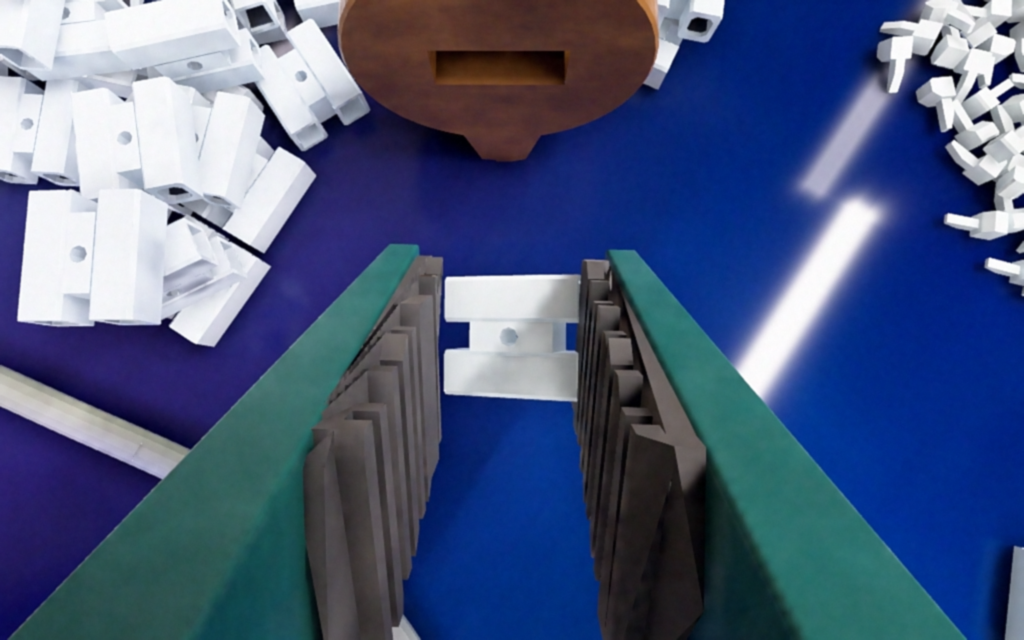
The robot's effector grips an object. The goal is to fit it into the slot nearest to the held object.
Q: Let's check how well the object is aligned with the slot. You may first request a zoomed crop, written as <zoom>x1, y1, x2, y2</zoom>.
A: <zoom>220, 30, 760, 570</zoom>
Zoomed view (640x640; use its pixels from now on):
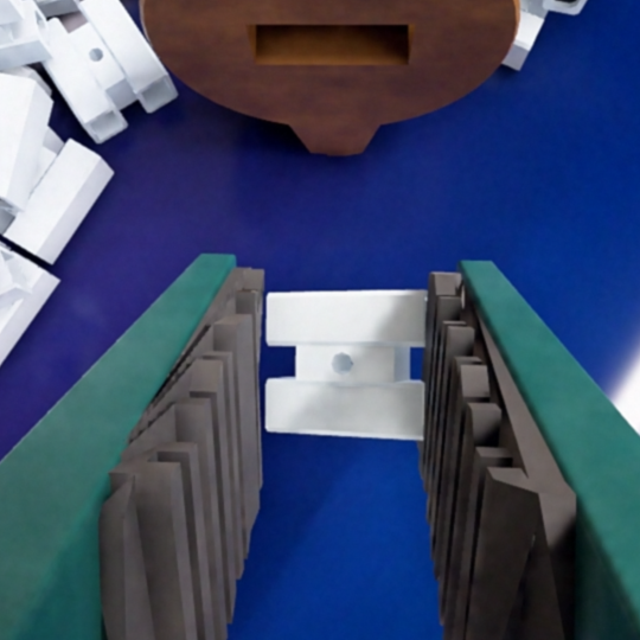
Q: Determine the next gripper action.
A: Tilt the object's back end 8° to the near side, pivoting on its leading end. Twist it 19° clockwise, as seen from its back end. Shift the object 3 mm left. Then push it straight in.
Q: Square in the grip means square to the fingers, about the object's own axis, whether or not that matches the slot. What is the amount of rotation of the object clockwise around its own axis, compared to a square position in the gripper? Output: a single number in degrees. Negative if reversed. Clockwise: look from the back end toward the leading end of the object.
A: -20
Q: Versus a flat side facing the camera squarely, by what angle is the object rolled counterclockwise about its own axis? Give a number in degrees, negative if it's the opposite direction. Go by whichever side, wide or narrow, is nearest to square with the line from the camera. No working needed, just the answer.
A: +19
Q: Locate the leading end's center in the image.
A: (352, 293)
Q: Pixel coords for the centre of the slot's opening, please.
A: (331, 45)
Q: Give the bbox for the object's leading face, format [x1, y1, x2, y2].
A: [266, 289, 437, 297]
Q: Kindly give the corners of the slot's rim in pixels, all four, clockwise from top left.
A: (245, 24), (415, 24), (408, 64), (255, 64)
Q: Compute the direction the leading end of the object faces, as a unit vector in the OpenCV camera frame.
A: [0.01, -1.00, 0.00]
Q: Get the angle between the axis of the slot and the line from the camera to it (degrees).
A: 58°
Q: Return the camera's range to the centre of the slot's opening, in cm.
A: 9.6 cm
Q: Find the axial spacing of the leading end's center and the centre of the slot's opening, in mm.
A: 33 mm
